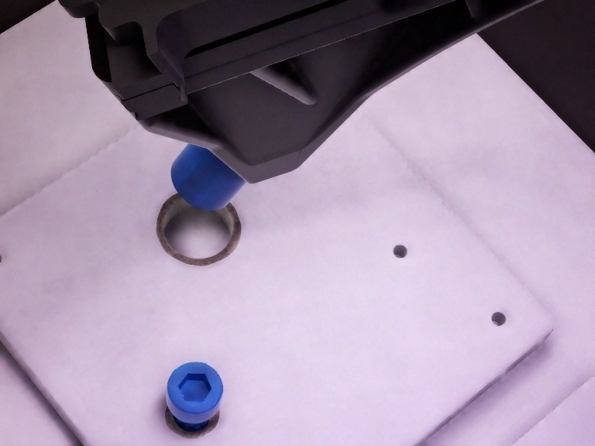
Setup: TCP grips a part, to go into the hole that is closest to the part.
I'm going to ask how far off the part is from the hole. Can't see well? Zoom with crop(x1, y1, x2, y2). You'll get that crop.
crop(80, 110, 310, 340)
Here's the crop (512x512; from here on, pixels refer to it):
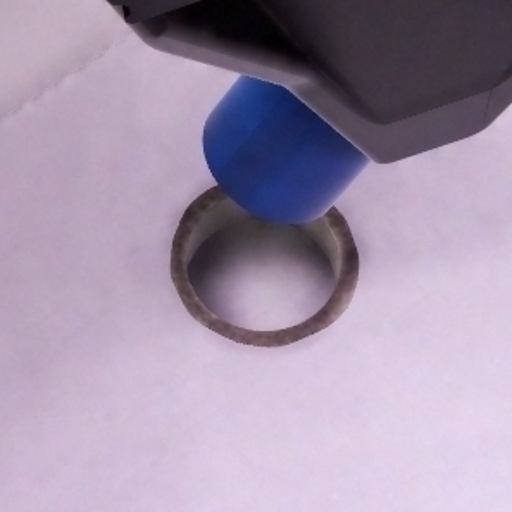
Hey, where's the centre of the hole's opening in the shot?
(263, 260)
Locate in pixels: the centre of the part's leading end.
(270, 160)
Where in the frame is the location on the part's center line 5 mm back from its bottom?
(291, 135)
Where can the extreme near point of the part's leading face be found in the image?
(269, 224)
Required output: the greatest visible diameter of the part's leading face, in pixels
153 px
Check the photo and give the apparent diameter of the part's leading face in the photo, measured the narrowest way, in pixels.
114 px
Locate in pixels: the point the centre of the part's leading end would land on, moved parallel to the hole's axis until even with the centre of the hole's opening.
(258, 290)
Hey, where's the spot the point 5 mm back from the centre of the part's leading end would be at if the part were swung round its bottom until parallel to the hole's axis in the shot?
(272, 138)
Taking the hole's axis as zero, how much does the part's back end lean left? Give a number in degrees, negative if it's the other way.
-22
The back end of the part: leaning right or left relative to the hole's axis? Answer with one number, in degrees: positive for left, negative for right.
-22
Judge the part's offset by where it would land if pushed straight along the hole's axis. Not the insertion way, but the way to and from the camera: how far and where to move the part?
4 mm farther from the camera
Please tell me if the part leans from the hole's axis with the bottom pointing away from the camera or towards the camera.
Towards
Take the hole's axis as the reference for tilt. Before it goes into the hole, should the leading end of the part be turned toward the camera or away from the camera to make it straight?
away
